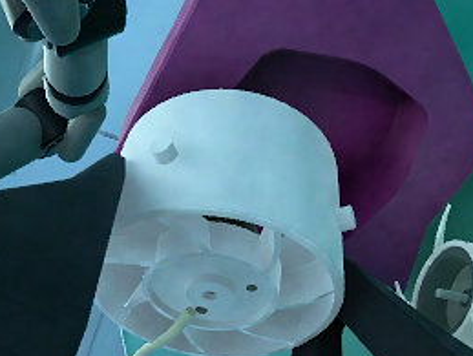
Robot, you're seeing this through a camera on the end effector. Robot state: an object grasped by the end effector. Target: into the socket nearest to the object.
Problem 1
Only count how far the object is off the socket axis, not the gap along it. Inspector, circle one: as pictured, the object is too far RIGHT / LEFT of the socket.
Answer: Left
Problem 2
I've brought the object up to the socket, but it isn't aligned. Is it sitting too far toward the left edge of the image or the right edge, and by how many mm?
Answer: The left edge, 20.0 mm
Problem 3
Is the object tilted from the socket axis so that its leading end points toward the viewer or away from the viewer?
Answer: Toward
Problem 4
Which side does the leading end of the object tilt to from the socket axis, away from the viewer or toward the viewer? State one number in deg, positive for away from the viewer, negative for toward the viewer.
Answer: -7
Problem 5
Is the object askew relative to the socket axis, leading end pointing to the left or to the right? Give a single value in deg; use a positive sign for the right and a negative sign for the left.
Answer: 6
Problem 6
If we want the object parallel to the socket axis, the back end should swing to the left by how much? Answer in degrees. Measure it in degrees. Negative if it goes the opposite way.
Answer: -6
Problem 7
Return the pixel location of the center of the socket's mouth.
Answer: [311, 156]
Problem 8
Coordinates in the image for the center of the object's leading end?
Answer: [227, 178]
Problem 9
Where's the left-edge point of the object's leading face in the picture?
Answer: [124, 179]
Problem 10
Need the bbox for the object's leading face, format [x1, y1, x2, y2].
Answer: [121, 89, 337, 248]
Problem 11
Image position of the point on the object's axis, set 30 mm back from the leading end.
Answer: [211, 283]
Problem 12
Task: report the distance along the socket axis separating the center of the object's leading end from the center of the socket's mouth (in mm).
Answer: 6.4 mm
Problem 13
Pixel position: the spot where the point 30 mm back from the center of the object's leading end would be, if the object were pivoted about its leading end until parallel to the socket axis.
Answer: [224, 270]
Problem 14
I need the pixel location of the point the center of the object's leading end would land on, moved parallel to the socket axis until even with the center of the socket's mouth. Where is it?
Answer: [228, 163]
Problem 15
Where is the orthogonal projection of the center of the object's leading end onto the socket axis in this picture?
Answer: [314, 171]
